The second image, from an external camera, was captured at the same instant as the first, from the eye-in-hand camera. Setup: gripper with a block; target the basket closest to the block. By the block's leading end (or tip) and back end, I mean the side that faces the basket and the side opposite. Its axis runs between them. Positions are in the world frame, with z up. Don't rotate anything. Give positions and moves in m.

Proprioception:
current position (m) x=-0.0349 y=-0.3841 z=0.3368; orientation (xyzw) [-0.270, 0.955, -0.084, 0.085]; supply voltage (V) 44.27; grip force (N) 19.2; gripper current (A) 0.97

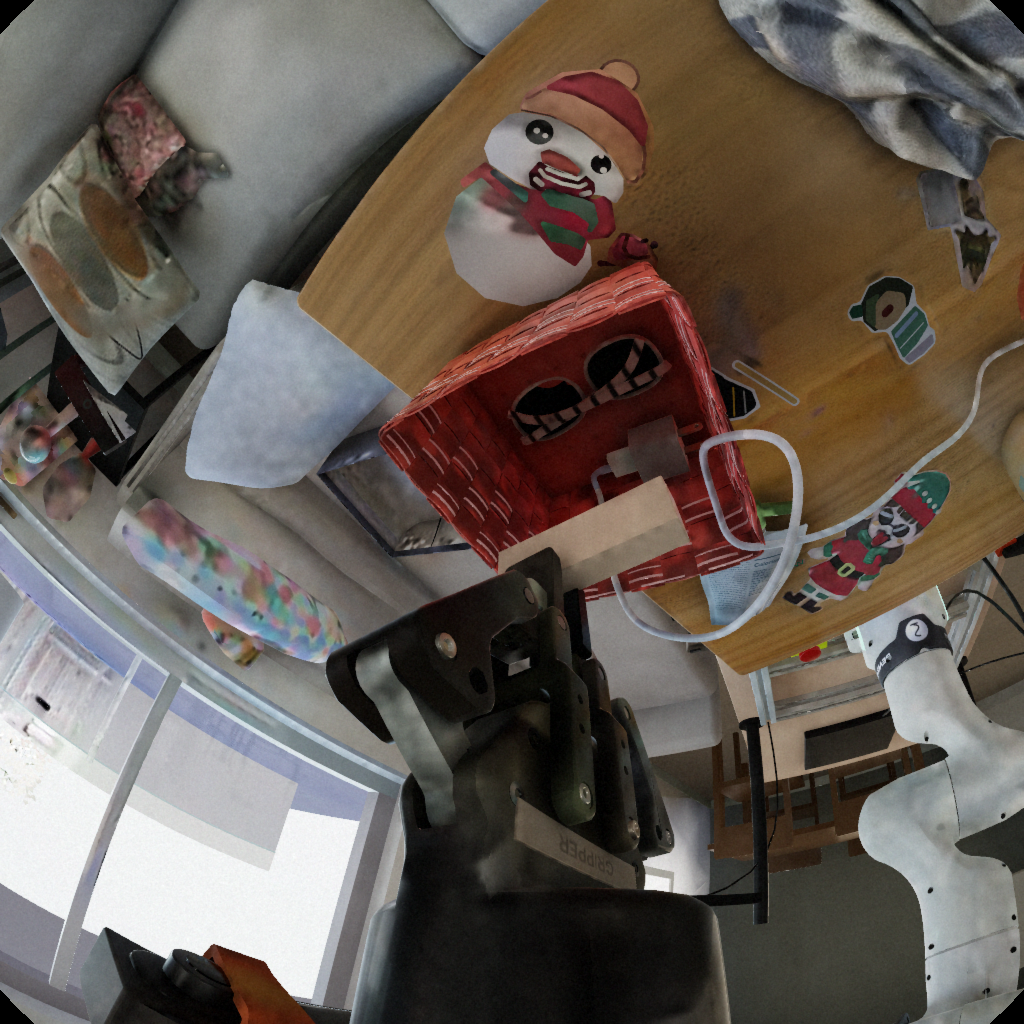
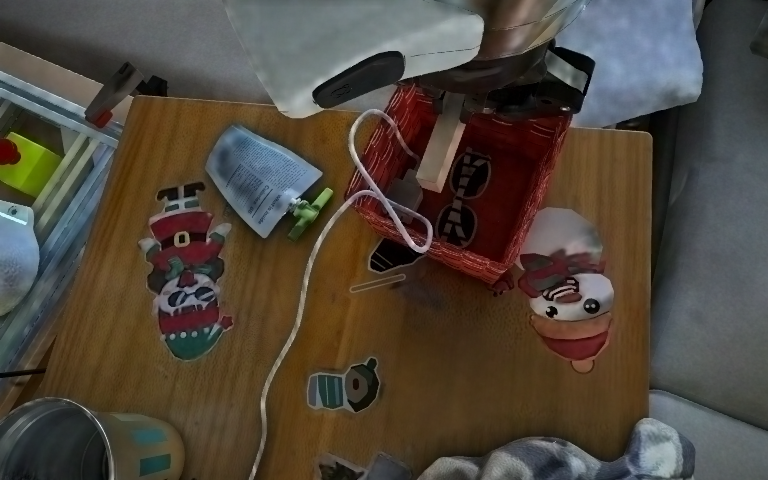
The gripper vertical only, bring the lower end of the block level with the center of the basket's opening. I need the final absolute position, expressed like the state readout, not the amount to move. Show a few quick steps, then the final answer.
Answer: Now at x=-0.0349 y=-0.3841 z=0.3368
Move by x=0.0000 y=0.0000 z=-0.0162
x: -0.0349 + 0.0000 = -0.0349
y: -0.3841 + 0.0000 = -0.3841
z: 0.3368 - 0.0162 = 0.3206
Answer: x=-0.0349 y=-0.3841 z=0.3206
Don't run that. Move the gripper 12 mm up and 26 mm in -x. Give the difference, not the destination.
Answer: x=-0.0260 y=0.0000 z=0.0120
